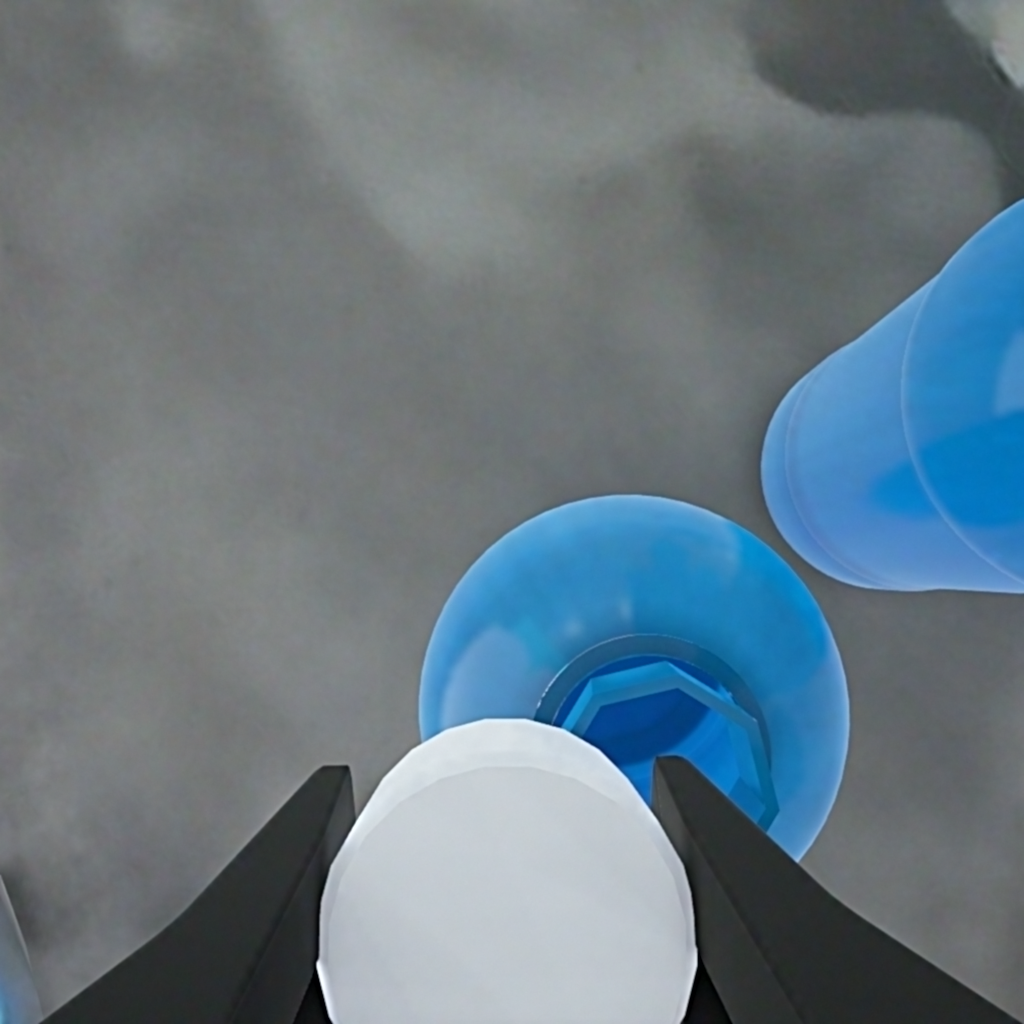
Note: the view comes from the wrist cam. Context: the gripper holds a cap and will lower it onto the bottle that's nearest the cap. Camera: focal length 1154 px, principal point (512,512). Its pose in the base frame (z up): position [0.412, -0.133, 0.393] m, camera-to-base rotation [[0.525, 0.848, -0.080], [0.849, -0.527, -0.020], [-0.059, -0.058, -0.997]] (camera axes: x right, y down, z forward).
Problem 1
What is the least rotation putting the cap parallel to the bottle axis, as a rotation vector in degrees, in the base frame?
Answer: [4, -2, 0]
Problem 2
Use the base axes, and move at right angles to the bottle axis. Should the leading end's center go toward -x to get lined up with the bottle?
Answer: no
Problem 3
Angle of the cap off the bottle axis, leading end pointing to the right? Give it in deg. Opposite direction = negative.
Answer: -4
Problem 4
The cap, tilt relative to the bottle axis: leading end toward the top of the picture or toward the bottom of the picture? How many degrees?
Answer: down, 1°
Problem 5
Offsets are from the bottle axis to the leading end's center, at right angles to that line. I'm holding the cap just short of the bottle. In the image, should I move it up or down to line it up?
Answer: up
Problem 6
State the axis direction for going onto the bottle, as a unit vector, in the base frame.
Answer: [0.00, 0.00, -1.00]
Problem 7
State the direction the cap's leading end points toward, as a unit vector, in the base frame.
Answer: [-0.03, -0.07, -1.00]
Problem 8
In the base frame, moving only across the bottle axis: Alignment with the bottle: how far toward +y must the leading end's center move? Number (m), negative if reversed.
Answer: 0.0173
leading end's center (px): (505,874)
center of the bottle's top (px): (661,790)
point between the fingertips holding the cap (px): (503,808)
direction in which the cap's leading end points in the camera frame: [-0.01, 0.07, 1.00]
